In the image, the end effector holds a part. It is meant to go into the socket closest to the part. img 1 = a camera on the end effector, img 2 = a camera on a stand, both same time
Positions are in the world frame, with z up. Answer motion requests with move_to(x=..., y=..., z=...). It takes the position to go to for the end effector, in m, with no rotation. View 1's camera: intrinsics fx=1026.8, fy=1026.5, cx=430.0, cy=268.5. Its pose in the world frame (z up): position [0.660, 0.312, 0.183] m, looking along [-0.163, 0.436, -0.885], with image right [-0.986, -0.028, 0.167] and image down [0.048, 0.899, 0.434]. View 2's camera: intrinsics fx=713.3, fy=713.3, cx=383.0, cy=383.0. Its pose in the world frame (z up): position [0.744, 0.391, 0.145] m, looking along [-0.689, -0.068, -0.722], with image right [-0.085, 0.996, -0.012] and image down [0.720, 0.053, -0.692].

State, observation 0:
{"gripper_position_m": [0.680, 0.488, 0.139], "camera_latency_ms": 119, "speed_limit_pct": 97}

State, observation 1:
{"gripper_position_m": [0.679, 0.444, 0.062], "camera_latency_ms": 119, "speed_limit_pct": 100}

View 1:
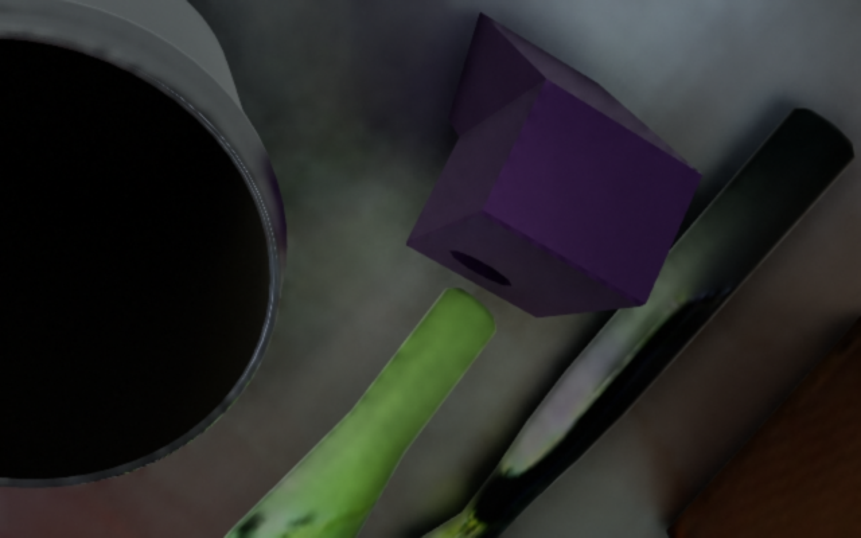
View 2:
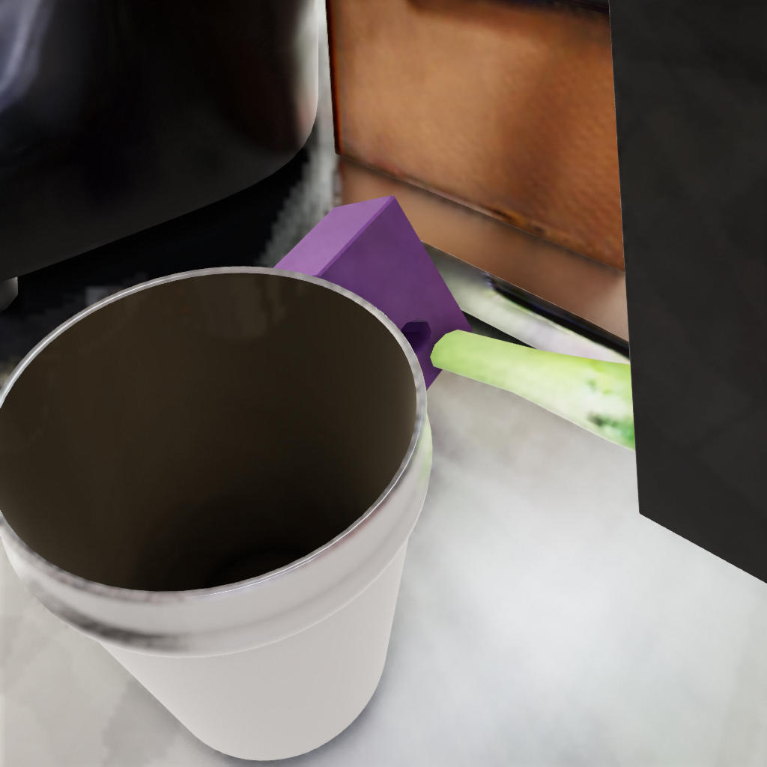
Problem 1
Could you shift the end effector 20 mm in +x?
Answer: move_to(x=0.699, y=0.444, z=0.062)

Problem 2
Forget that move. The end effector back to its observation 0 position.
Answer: move_to(x=0.680, y=0.488, z=0.139)

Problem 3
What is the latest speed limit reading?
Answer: 100%
